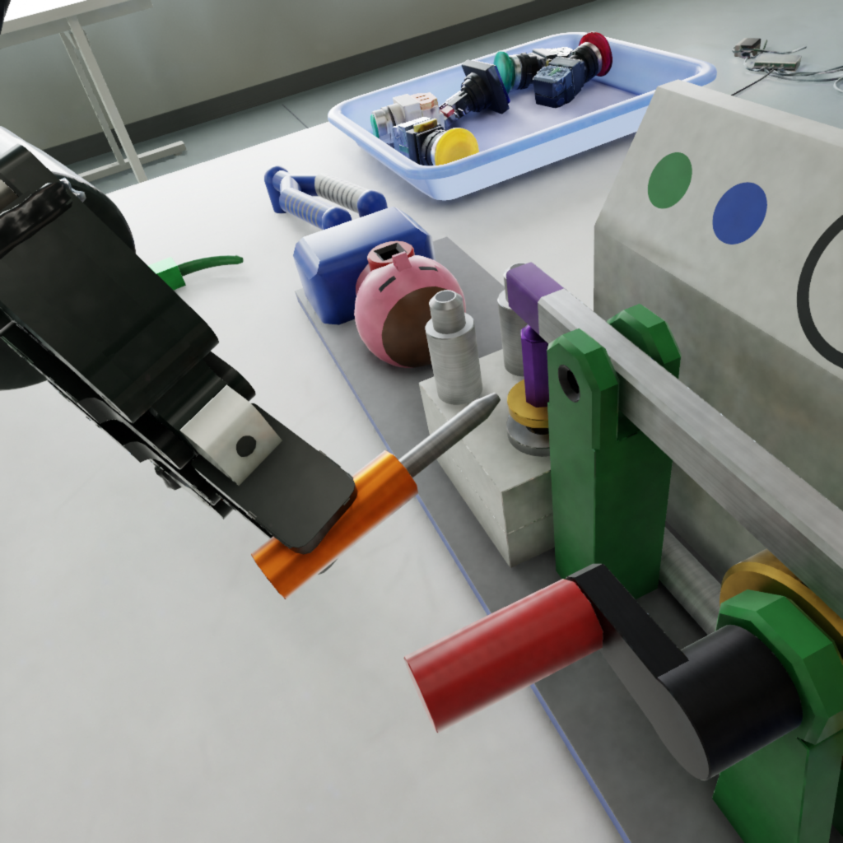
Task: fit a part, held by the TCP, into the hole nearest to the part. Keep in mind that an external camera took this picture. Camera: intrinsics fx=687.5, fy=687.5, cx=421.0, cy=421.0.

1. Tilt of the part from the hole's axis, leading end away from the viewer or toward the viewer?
Away
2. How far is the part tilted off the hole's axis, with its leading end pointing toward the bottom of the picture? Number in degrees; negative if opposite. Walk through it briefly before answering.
Leading end at [496, 396]
50 mm back along its center line: [349, 512]
If it were straight, that would be at [323, 468]
The difference has a component of 51.0 px toward the bottom of the picture
At about 3.95 px/mm, that's 51.0 / 3.95 = 12.9 mm
Its rear end leans asin(12.9 / 50) = 15° that way, so its leading end points toward the top of the picture
=> -15
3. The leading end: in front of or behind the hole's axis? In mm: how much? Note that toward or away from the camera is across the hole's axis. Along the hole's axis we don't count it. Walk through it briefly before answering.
Leading end at [496, 396], hole at [568, 383]
Gap along the axis ≈ 16.5 mm
Pushed straight in, it lands at [550, 374]
Its miss has a component of 13.8 px away from the viewer
Scale that way ≈ 1.5 px/mm
Offset = 13.8 / 1.5 = 9.2 mm
=> 9.2 mm behind
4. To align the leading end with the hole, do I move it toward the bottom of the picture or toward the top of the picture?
Down
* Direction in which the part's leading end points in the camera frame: [0.77, -0.59, 0.25]
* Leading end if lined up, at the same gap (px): [513, 406]
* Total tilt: 15°
